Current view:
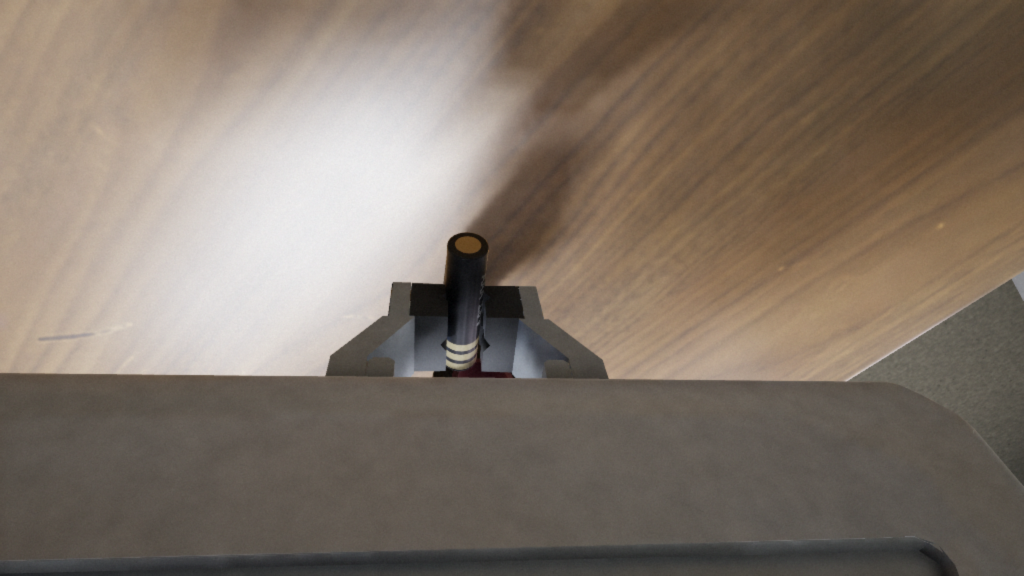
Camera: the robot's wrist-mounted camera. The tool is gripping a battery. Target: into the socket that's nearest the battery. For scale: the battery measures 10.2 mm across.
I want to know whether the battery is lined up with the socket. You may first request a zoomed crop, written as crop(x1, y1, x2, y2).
crop(350, 240, 580, 470)
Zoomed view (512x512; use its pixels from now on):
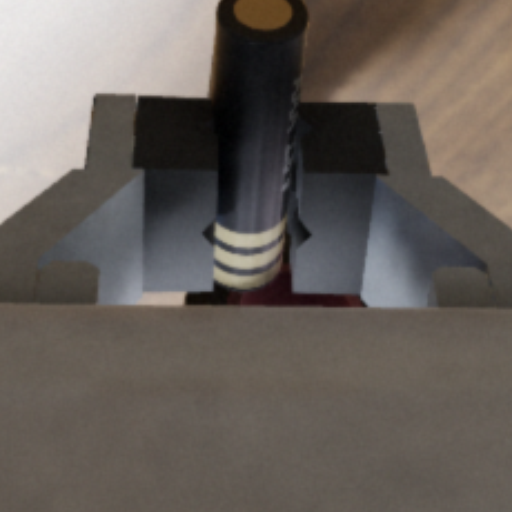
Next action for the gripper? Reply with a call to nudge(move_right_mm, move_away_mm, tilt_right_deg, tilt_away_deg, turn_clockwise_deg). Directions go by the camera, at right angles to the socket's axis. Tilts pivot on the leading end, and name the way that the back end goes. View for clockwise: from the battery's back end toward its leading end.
nudge(7.9, -3.4, 2, 10, 0)
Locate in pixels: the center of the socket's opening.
(296, 309)
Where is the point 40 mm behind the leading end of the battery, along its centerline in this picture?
(260, 41)
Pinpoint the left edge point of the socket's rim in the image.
(240, 301)
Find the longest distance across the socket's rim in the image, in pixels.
113 px
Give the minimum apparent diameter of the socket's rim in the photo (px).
76 px
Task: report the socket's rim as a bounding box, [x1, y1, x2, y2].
[240, 272, 352, 350]
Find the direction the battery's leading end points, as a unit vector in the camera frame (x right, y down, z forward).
[-0.11, 0.71, 0.69]
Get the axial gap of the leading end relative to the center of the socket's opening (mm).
2.8 mm
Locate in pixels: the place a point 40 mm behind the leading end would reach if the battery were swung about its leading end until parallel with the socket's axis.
(280, 7)
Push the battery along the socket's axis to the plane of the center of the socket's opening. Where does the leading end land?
(239, 283)
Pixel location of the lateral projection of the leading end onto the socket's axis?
(299, 294)
